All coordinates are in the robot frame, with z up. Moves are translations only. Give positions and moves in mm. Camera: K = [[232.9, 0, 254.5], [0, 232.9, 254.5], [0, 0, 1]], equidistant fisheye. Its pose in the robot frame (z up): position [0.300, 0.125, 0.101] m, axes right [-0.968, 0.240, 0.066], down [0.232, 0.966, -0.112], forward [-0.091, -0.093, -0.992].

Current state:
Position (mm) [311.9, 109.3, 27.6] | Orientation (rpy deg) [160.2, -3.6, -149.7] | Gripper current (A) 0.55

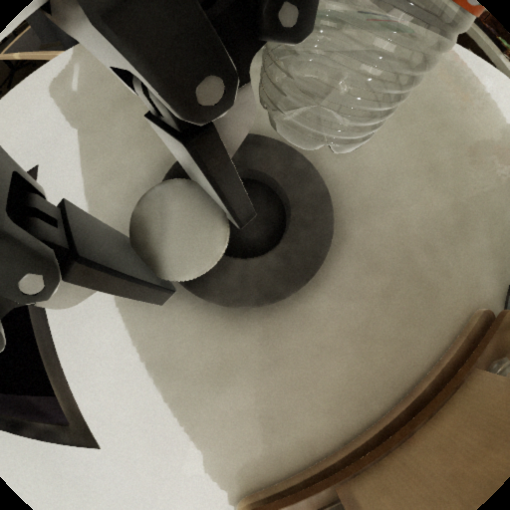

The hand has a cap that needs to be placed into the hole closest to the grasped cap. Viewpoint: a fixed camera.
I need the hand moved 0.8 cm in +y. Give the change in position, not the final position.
[0.0, 8.0, 0.0]
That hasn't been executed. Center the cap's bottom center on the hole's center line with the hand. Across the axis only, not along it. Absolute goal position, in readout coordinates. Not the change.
[290.4, 105.3, 27.6]
